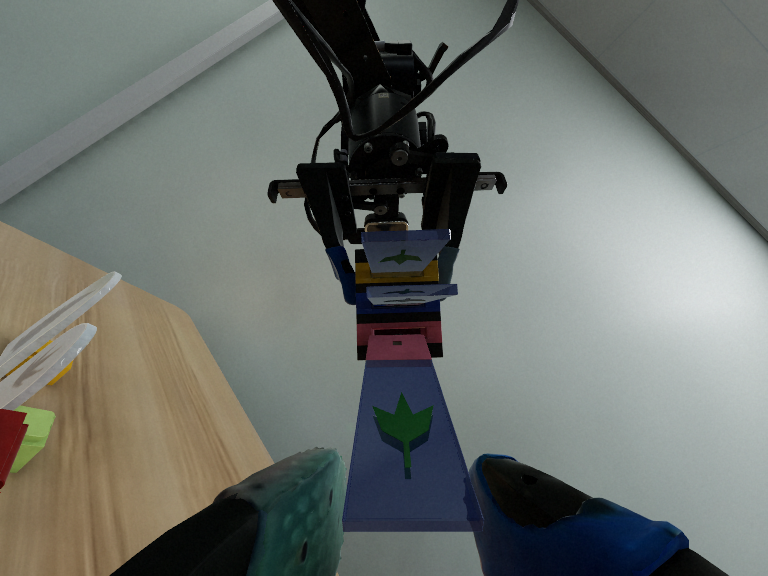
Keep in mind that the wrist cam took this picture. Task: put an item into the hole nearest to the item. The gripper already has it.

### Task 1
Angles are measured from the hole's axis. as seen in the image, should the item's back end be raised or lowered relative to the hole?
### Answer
it should be raised.
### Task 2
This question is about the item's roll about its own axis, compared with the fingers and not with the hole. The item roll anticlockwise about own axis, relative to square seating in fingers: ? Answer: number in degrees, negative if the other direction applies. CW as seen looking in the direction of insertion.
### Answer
0
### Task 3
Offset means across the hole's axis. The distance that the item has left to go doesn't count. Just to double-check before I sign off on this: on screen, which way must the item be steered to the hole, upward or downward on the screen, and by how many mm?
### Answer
Upward, 1.6 mm
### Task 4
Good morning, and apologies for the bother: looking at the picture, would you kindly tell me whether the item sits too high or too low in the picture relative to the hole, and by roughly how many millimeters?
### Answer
Too low, by 1.6 mm
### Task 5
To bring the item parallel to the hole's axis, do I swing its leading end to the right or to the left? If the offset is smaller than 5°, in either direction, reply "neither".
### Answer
neither
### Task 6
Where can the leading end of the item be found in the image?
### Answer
(396, 338)
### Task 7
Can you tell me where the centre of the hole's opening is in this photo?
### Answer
(399, 333)
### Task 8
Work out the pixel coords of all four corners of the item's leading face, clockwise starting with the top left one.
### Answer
(369, 335), (423, 334), (423, 340), (369, 341)
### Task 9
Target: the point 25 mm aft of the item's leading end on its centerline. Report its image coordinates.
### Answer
(399, 367)
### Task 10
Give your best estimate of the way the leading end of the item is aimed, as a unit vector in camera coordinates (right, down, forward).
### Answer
[0.01, -0.26, 0.97]
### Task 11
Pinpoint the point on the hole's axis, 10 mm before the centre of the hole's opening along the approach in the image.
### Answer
(401, 334)
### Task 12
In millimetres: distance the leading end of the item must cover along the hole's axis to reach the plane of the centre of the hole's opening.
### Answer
Can't tell exactly when looking along the axis: roughly 5 to 19 mm. A side view would settle it.
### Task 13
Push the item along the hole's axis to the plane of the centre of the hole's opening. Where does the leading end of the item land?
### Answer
(395, 336)
